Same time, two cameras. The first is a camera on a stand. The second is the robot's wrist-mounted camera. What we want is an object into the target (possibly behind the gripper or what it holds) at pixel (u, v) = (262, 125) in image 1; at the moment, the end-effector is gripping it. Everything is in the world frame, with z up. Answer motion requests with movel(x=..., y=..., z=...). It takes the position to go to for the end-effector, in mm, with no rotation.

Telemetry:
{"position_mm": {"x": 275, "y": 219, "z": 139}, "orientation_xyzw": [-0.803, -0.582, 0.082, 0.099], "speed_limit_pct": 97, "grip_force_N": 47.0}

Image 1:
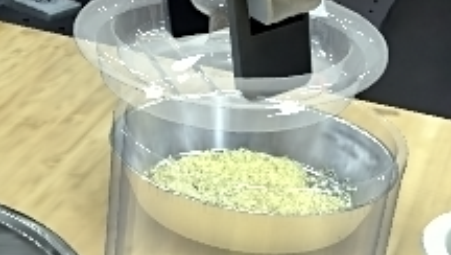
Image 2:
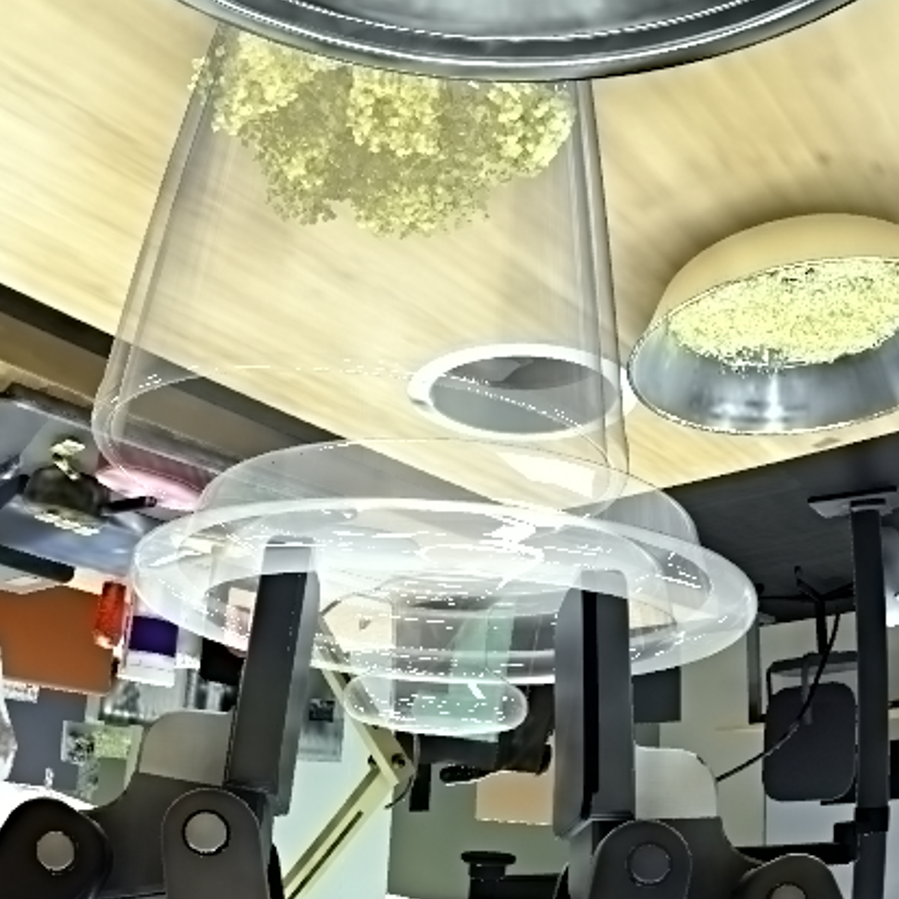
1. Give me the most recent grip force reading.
47.0 N

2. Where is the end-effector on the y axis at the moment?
219

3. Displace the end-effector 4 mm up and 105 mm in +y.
movel(x=275, y=324, z=143)
